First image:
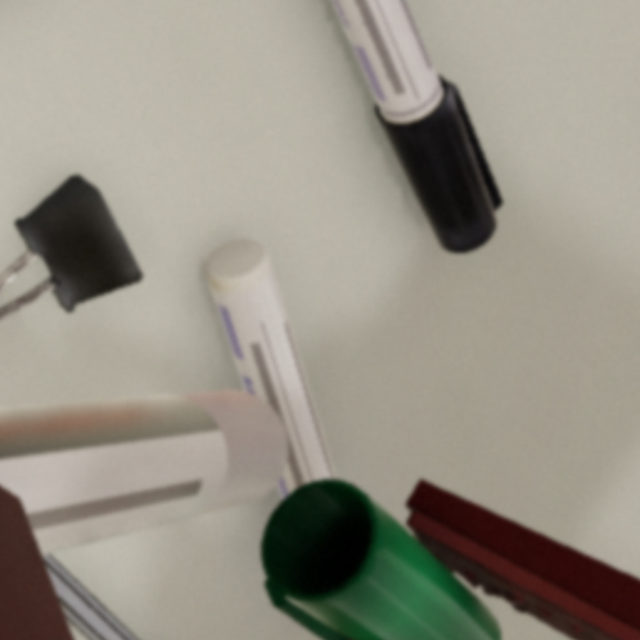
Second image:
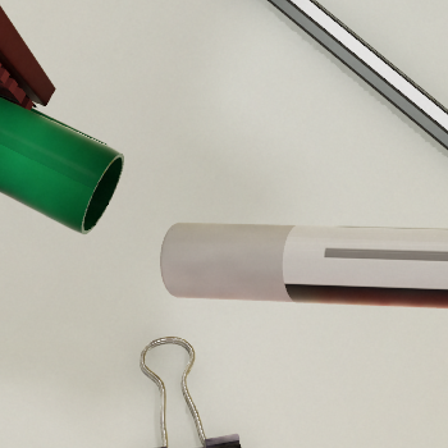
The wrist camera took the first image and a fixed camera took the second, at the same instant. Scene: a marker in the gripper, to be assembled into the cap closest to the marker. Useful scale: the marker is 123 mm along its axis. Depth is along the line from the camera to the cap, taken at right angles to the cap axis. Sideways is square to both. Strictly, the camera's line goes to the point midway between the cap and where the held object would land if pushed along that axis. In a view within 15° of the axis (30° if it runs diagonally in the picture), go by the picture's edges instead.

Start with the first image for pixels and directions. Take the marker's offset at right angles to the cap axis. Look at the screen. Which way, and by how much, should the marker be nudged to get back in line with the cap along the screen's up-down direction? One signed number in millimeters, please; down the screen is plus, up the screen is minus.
+2.6 mm

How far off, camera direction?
6.6 mm too far from the camera.

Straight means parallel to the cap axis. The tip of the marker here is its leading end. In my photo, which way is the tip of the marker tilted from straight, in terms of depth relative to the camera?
Away from the camera

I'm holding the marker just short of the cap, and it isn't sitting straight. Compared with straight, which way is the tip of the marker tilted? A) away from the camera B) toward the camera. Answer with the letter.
A

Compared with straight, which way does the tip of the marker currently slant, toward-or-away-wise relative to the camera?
Away from the camera

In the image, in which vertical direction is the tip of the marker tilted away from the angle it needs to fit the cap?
Up
